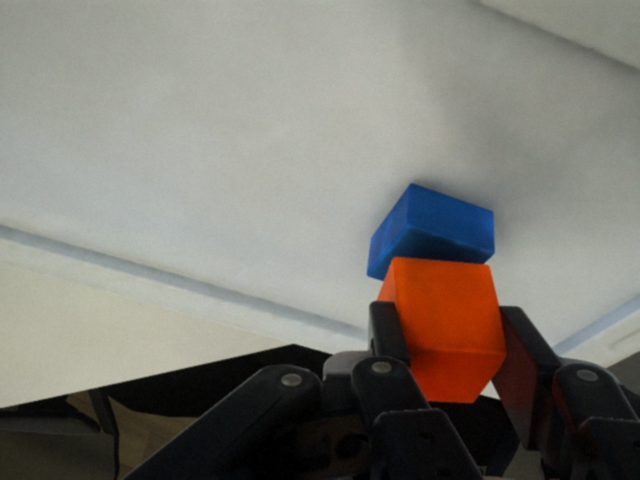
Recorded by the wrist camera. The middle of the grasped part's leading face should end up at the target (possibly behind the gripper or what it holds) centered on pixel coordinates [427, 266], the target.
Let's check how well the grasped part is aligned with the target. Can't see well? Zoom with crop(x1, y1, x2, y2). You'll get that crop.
crop(300, 130, 570, 400)
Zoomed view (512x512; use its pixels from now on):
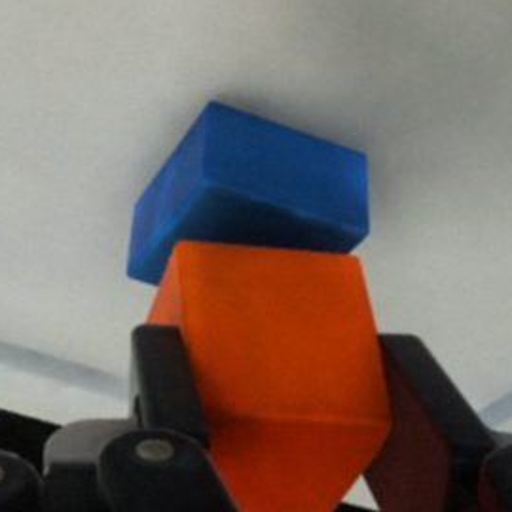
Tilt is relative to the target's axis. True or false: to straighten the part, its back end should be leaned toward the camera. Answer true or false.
false
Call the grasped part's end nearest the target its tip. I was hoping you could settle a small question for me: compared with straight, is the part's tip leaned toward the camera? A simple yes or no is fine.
No
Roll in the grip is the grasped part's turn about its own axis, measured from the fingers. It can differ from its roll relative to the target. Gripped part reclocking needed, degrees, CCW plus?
+8°
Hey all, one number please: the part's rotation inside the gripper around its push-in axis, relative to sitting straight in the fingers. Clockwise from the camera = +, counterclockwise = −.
8°
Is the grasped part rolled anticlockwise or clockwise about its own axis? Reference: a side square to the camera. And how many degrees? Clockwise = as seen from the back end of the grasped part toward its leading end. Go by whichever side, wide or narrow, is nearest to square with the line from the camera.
clockwise, 21 degrees
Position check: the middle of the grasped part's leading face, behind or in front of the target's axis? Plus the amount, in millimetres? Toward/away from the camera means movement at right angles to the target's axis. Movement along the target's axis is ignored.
in front, 3.3 mm
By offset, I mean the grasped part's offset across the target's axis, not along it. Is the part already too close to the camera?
Yes
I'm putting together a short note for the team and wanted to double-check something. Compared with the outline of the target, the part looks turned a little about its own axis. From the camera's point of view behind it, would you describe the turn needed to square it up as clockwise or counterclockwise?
Clockwise
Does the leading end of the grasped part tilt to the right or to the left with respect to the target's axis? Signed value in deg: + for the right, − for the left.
-9
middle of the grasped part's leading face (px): (241, 301)
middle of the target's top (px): (242, 259)
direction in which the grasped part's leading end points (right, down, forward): [-0.01, -0.76, 0.65]
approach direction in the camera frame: [0.14, -0.81, 0.58]
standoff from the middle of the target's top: 10.3 mm
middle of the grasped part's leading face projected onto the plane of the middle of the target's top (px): (244, 248)
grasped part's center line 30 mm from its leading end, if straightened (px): (234, 477)
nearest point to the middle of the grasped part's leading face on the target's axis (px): (240, 312)
